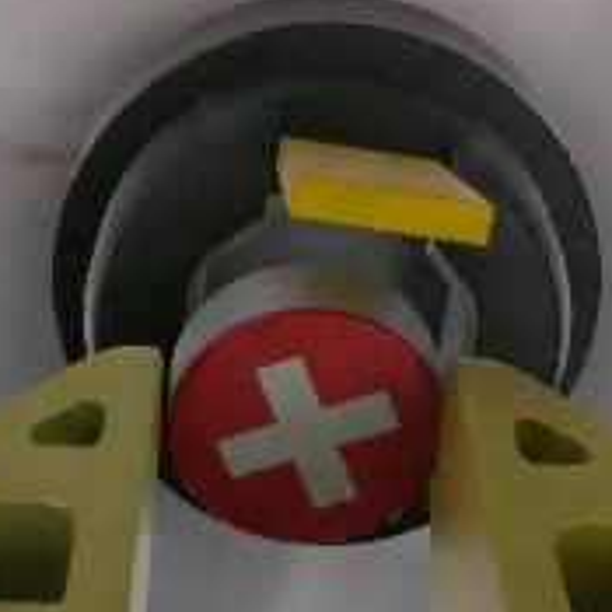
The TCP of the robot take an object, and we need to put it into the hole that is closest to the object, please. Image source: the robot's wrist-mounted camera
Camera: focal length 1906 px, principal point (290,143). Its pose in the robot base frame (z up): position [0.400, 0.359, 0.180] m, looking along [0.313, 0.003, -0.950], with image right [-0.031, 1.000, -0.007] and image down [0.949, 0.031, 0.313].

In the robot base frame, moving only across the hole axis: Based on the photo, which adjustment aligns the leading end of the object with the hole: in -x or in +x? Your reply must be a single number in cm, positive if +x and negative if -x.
+0.41
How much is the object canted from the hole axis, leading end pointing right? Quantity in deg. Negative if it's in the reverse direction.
-1
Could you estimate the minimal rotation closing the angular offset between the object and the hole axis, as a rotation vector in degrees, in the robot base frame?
[2, -8, 0]
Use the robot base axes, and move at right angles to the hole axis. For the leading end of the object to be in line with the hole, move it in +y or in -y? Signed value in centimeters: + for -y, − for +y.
-0.19
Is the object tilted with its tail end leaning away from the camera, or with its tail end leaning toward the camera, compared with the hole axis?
away
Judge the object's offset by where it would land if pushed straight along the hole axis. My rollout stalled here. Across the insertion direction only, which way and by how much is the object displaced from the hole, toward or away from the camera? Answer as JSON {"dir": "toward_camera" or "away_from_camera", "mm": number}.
{"dir": "toward_camera", "mm": 4.2}
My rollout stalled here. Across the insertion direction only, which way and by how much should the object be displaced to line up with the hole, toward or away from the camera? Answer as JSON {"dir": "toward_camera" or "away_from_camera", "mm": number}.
{"dir": "away_from_camera", "mm": 4.2}
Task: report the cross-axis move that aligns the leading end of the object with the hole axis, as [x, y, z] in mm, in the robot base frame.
[4.1, 1.9, 0.0]
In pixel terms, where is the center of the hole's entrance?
(325,361)
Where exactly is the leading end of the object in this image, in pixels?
(305,378)
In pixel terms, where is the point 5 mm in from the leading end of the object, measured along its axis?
(306,412)
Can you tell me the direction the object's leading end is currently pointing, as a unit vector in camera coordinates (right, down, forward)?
[-0.02, -0.44, 0.90]
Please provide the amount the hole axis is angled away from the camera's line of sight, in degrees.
25
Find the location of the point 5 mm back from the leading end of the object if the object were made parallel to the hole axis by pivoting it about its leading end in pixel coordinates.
(305,405)
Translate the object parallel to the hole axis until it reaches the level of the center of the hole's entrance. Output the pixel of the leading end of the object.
(305,318)
